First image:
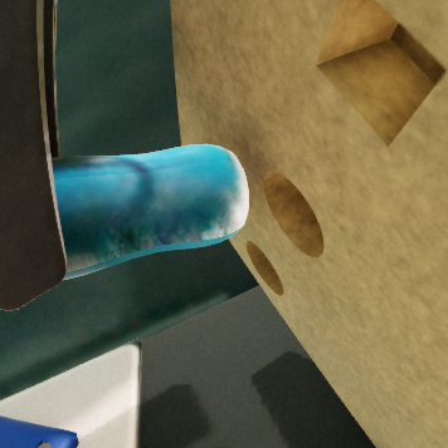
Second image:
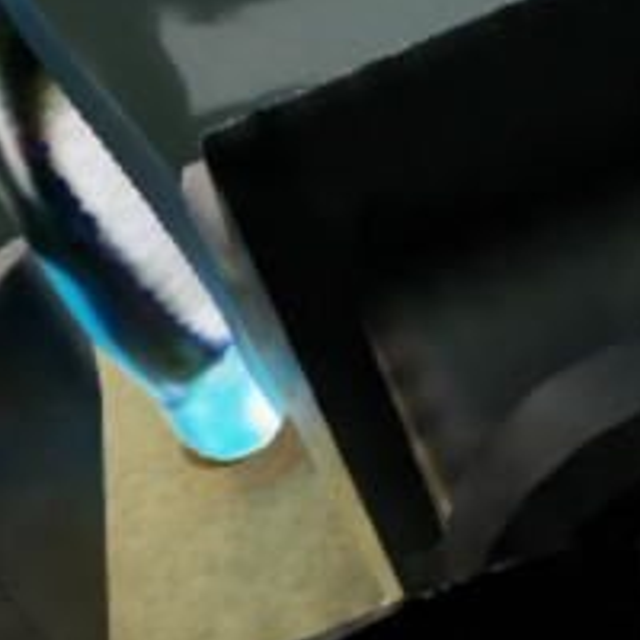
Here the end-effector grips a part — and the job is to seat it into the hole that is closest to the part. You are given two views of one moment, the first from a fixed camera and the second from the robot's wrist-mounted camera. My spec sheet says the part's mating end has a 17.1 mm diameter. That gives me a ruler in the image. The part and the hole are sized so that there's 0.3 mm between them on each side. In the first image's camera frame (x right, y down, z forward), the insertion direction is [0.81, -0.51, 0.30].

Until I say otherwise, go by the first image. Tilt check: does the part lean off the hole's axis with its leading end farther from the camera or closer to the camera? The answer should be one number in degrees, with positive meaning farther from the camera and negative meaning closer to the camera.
9
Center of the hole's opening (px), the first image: x=292, y=215
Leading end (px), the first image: x=237, y=190
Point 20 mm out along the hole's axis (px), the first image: x=196, y=274
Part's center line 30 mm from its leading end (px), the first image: x=60, y=217
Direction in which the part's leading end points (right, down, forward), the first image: [0.88, -0.18, 0.44]
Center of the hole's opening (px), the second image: x=232, y=429
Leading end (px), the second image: x=240, y=419
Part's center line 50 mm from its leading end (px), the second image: x=82, y=180
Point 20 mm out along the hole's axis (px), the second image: x=179, y=327
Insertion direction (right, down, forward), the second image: [0.35, 0.79, 0.50]
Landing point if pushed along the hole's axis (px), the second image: x=256, y=452
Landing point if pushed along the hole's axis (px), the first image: x=267, y=173
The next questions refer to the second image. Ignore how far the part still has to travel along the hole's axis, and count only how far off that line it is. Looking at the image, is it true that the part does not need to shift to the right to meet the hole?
Yes
